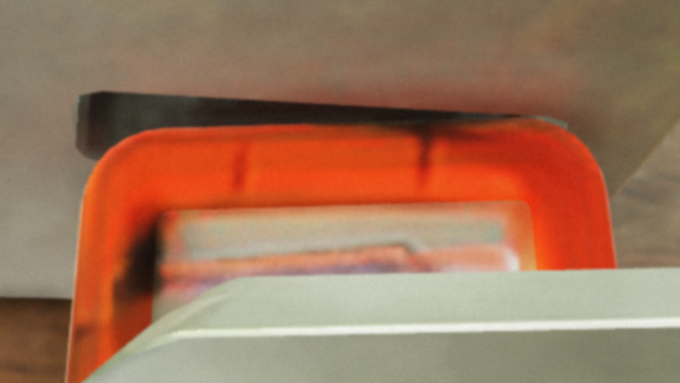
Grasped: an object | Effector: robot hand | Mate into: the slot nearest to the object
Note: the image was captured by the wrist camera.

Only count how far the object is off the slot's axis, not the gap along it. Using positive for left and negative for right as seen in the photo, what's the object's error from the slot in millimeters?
-3.1 mm
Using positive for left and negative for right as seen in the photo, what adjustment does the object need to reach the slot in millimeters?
+3.1 mm
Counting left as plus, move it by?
3.1 mm
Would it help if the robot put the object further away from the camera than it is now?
Yes
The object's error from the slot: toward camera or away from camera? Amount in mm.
Toward camera, 3.3 mm.
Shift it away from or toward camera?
Away
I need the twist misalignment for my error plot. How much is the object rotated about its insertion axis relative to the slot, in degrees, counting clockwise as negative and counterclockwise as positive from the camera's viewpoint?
11°
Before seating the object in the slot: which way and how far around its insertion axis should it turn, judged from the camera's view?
clockwise 11°
